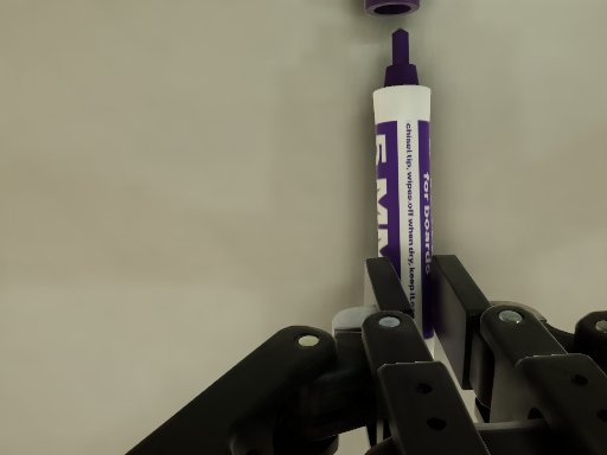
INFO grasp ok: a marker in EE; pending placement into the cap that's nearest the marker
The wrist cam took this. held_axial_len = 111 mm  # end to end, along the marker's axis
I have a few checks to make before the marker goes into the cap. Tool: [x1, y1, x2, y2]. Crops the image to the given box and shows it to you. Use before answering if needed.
[320, 0, 490, 170]
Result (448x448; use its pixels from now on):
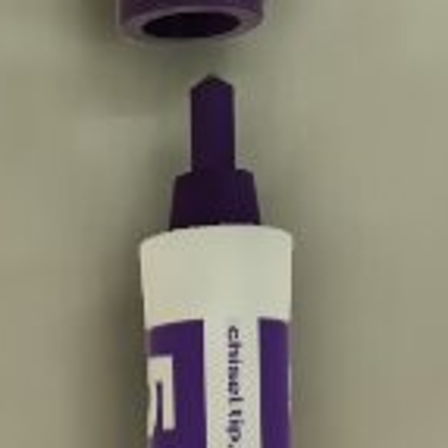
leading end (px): (211, 72)
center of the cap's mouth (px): (190, 25)
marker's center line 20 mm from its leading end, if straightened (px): (211, 251)
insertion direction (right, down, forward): [-0.02, -1.00, -0.10]
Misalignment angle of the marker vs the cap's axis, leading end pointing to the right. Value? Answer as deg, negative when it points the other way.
-1
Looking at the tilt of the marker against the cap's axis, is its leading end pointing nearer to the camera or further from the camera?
further
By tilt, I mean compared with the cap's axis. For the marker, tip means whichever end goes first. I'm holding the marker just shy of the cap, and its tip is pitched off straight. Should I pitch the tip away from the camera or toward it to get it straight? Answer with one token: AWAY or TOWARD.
TOWARD
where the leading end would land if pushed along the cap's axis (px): (211, 20)
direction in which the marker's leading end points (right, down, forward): [-0.03, -1.00, -0.02]
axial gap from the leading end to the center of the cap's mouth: 5.7 mm
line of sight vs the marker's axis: 73°
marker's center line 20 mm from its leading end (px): (215, 248)
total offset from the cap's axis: 2.7 mm
